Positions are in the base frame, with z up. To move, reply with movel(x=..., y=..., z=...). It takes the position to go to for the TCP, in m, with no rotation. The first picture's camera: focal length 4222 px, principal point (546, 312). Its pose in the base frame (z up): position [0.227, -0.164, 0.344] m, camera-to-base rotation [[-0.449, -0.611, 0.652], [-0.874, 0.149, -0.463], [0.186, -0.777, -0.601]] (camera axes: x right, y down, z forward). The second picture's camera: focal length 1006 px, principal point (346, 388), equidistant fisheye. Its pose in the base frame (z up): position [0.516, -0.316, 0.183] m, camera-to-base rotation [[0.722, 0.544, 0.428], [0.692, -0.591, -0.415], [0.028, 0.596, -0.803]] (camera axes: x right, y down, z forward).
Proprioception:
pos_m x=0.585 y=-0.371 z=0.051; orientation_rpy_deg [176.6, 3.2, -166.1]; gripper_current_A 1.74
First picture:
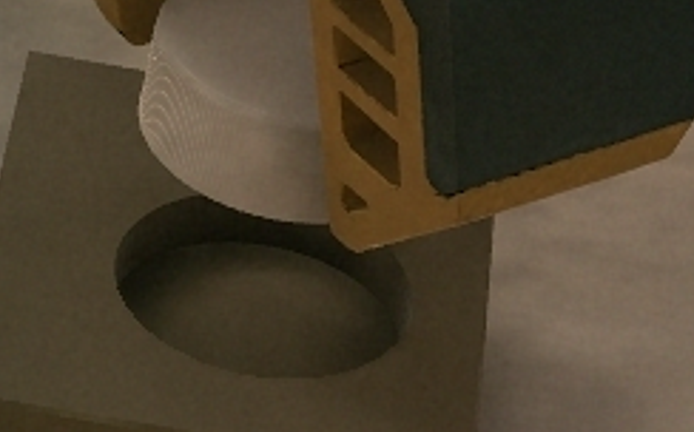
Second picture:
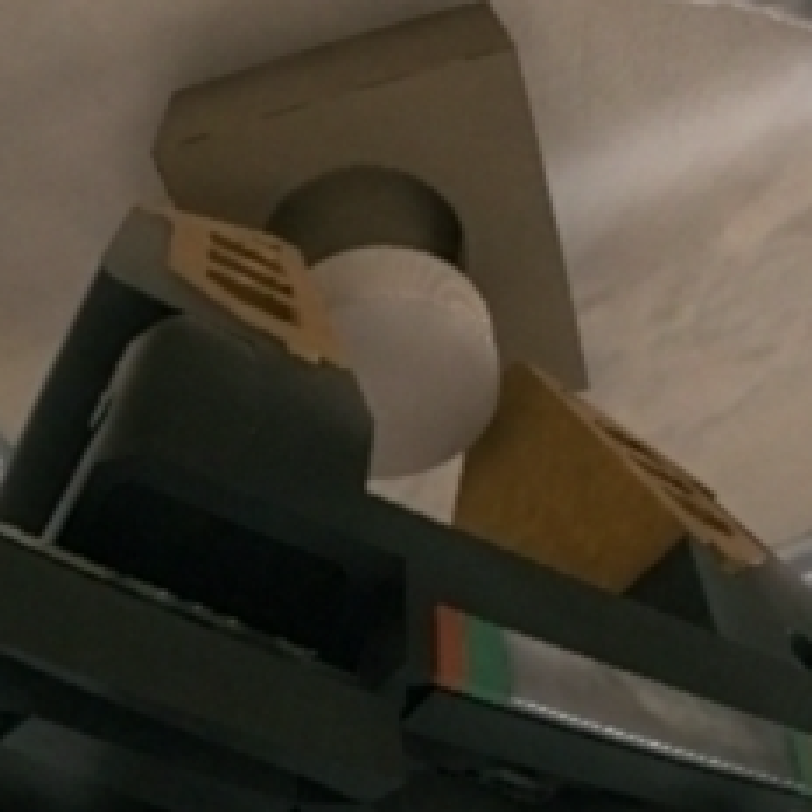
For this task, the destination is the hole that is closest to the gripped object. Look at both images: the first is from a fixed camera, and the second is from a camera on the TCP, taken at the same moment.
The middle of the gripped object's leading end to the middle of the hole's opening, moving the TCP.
movel(x=0.581, y=-0.369, z=0.031)
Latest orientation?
[176.6, 3.2, -166.1]
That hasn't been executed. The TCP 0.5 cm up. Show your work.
Now at x=0.585 y=-0.371 z=0.051
Move by x=0.000 y=0.000 z=0.005
x: 0.585 + 0.000 = 0.585
y: -0.371 + 0.000 = -0.371
z: 0.051 + 0.005 = 0.056
Answer: movel(x=0.585, y=-0.371, z=0.056)
